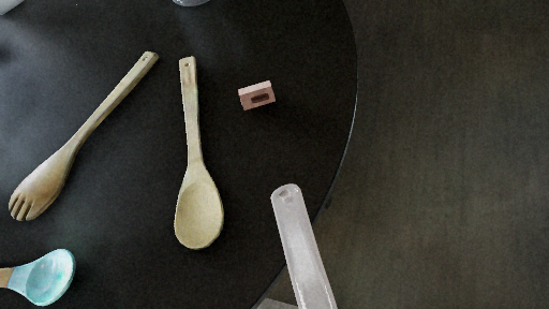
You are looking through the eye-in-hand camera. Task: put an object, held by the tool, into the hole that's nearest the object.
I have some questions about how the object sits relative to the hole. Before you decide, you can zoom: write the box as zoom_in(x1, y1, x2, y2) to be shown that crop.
zoom_in(180, 30, 430, 280)
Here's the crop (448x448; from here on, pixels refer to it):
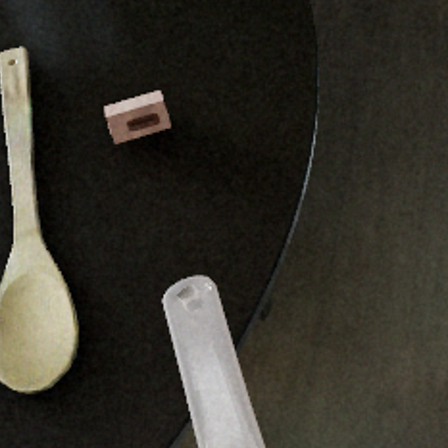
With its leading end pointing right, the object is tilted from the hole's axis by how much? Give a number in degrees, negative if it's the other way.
-0.5
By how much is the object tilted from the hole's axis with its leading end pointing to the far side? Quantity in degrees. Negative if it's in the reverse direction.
-1.2
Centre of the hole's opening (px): (143, 122)
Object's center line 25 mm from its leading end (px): (196, 317)
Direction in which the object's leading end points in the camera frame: [-0.12, -0.43, 0.90]
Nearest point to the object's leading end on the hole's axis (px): (187, 283)
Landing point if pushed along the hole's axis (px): (142, 122)
